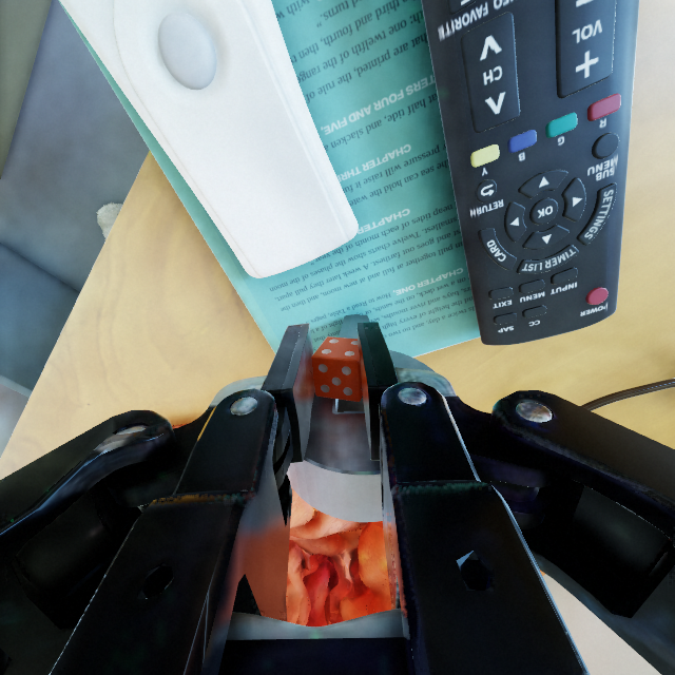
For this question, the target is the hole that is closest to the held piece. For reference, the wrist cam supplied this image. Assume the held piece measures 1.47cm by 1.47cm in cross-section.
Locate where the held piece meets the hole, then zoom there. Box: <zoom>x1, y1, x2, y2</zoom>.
<zoom>280, 300, 430, 450</zoom>
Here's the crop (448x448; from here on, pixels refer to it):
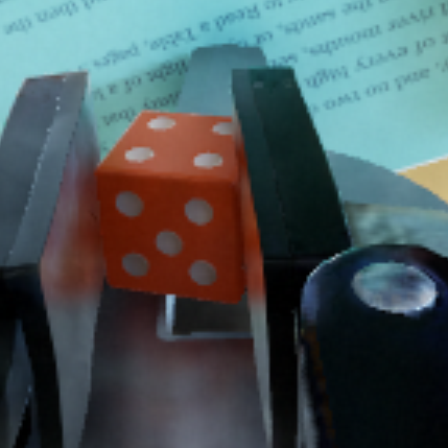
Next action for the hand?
Swing the held piece's back end 5° to the near side, pivoting on its leading end. Twist it 16° counterclockwise, as seen from its back end. Move the held piece 5.4 mm right and 2.6 mm to the near side. Then push it straight in.
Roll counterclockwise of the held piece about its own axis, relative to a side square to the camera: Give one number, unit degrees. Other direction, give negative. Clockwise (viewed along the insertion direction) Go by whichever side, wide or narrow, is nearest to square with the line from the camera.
-19
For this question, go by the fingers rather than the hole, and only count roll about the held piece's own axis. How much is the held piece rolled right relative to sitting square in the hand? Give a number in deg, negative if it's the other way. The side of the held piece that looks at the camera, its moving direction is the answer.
-18
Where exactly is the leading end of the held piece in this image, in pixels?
x=191, y=259
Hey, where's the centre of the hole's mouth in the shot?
x=241, y=279
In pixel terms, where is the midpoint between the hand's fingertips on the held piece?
x=168, y=151
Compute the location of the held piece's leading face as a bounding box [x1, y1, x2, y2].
[105, 217, 269, 308]
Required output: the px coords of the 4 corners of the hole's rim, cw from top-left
x=169, y=236, x=307, y=232, x=323, y=330, x=165, y=334
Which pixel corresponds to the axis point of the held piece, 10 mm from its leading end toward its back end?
x=185, y=180
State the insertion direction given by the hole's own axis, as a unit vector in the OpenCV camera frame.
[0.06, 0.86, 0.50]
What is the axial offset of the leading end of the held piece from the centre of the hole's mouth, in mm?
1.0 mm
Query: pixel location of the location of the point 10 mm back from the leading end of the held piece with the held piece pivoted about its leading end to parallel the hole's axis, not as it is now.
x=186, y=185
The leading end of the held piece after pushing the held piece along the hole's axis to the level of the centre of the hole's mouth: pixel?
x=191, y=266
